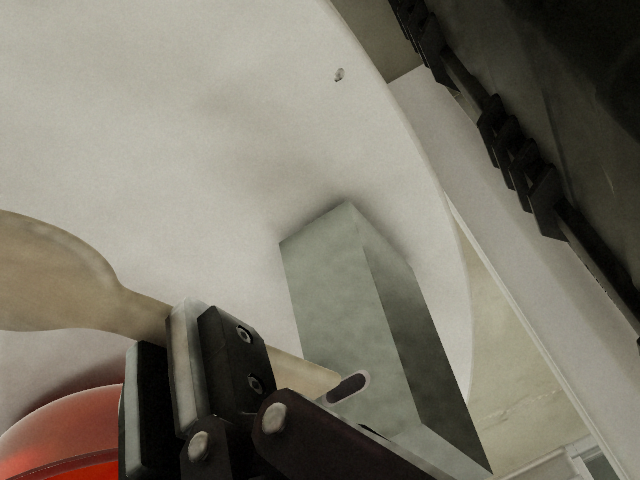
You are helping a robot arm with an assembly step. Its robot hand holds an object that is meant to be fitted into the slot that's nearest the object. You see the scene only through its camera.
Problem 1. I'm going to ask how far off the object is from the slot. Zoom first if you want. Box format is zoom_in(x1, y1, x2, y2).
zoom_in(230, 330, 370, 470)
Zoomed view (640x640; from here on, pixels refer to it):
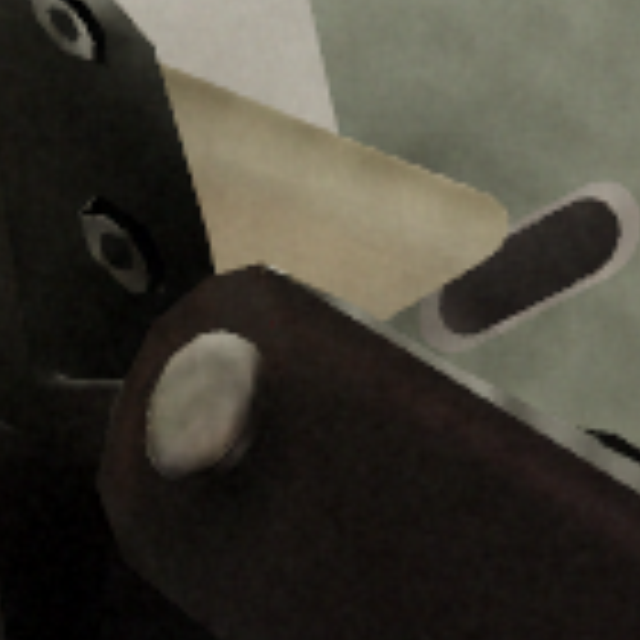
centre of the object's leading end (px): [433, 264]
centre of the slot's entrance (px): [528, 266]
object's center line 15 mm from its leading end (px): [294, 214]
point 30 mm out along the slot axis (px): [284, 99]
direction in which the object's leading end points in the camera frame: [0.59, 0.37, 0.71]
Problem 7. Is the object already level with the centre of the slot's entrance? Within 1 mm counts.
no
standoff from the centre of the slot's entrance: 0.96 cm
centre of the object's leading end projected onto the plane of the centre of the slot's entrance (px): [507, 313]
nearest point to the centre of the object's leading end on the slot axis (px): [455, 216]
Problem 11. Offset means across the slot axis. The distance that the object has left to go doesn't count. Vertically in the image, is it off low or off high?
Low
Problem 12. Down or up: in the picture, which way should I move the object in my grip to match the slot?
up
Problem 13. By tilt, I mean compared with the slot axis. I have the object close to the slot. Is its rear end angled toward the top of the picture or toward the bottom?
Bottom
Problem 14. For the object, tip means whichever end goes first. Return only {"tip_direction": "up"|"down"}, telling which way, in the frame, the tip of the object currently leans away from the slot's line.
{"tip_direction": "up"}
